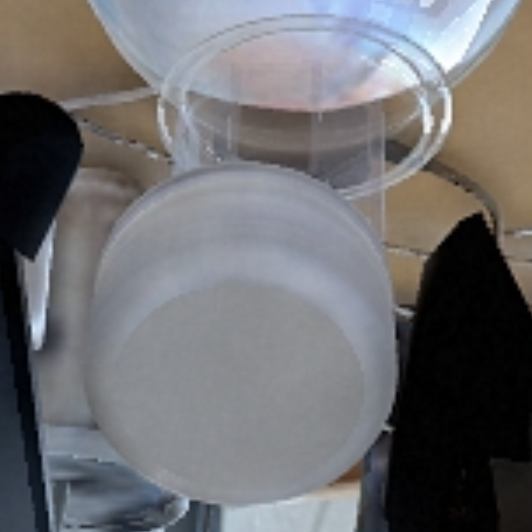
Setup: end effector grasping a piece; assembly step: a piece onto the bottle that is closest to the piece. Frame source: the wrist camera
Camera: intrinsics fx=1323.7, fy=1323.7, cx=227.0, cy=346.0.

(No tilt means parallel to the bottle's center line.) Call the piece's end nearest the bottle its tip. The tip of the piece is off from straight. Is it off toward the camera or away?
away
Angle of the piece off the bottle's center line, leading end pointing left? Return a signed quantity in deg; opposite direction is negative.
0
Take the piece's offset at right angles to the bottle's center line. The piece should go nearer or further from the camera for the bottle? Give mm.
Further, 5.7 mm.
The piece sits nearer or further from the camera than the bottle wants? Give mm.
Nearer, 5.7 mm.
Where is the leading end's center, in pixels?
(243, 293)
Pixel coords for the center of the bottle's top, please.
(278, 228)
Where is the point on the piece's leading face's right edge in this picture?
(391, 299)
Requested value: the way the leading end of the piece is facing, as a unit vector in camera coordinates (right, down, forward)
[0.04, -0.55, 0.84]
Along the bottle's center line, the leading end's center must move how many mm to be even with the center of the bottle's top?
11.6 mm
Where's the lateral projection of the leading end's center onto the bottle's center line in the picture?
(275, 322)
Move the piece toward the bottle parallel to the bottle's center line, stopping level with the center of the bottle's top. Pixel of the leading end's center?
(248, 198)
